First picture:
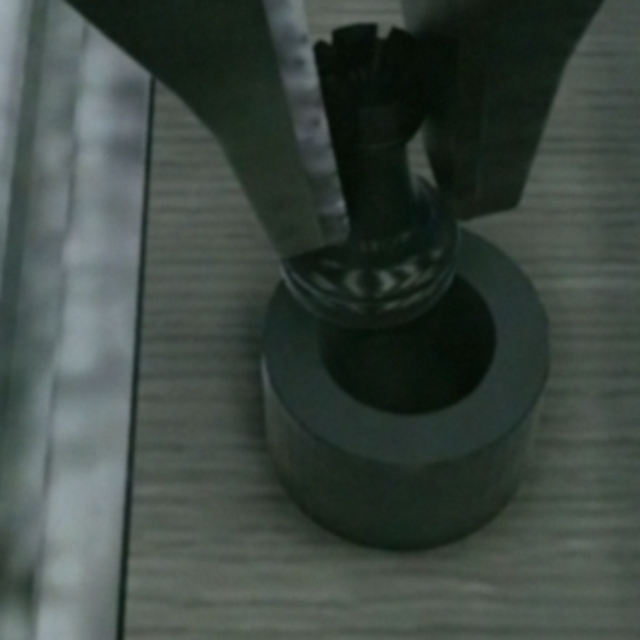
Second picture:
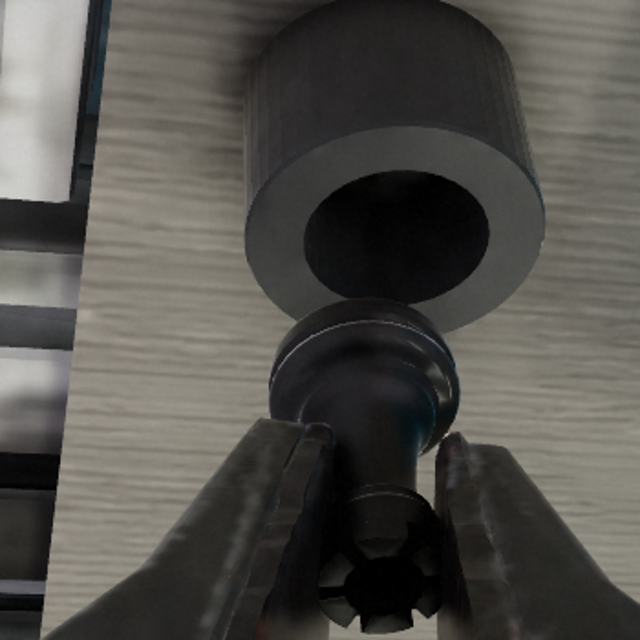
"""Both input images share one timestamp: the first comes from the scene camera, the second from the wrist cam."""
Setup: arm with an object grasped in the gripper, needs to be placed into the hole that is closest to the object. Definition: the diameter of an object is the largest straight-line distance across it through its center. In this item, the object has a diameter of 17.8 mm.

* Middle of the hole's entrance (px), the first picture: x=406, y=335
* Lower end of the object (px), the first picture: x=368, y=262
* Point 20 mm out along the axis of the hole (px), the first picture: x=414, y=233
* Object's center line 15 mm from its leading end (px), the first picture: x=368, y=159
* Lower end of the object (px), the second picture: x=361, y=367
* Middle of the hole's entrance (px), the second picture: x=396, y=240
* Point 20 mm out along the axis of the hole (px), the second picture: x=413, y=389
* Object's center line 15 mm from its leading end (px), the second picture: x=373, y=479
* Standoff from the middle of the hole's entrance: 16.6 mm
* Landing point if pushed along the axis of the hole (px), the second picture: x=351, y=245
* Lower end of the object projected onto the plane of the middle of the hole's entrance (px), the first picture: x=364, y=345
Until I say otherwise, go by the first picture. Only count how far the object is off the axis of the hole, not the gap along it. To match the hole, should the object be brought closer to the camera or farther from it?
Farther
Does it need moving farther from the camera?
Yes.
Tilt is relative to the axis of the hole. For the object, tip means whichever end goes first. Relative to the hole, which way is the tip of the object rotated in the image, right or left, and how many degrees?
Right, 2 degrees
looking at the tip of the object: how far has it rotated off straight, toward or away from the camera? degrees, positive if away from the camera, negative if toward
-8°
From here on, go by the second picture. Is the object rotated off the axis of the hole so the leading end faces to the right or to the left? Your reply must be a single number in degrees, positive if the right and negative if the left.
-1
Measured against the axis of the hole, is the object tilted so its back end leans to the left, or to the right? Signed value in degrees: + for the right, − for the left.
1
